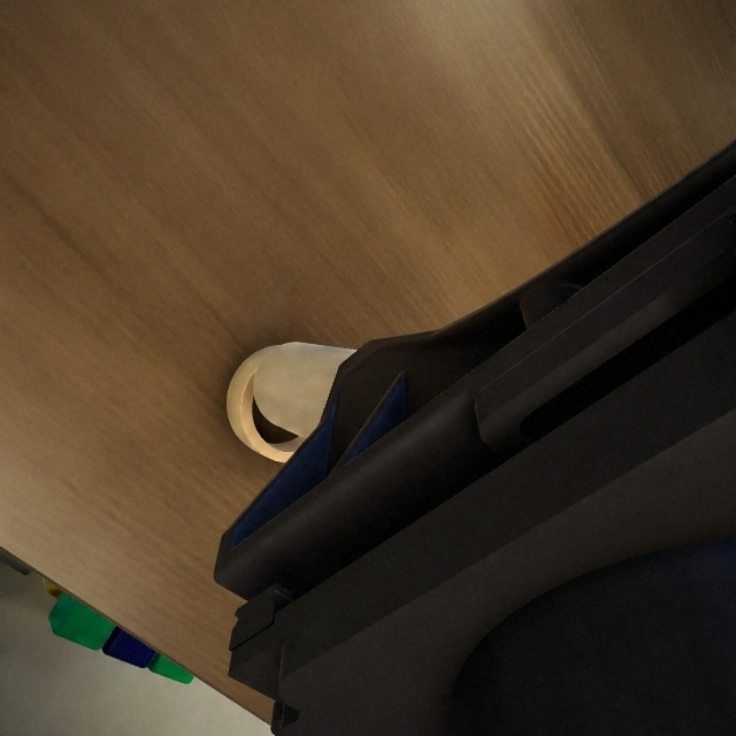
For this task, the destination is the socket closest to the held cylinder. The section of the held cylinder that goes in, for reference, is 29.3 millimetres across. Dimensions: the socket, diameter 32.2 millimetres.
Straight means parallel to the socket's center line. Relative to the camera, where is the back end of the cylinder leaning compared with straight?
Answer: Toward the camera

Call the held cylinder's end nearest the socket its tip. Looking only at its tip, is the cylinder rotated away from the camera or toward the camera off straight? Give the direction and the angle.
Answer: Away from the camera, 5°

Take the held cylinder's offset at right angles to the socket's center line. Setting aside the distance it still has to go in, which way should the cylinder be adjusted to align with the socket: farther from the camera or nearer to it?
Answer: Farther

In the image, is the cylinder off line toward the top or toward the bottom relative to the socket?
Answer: Toward the top
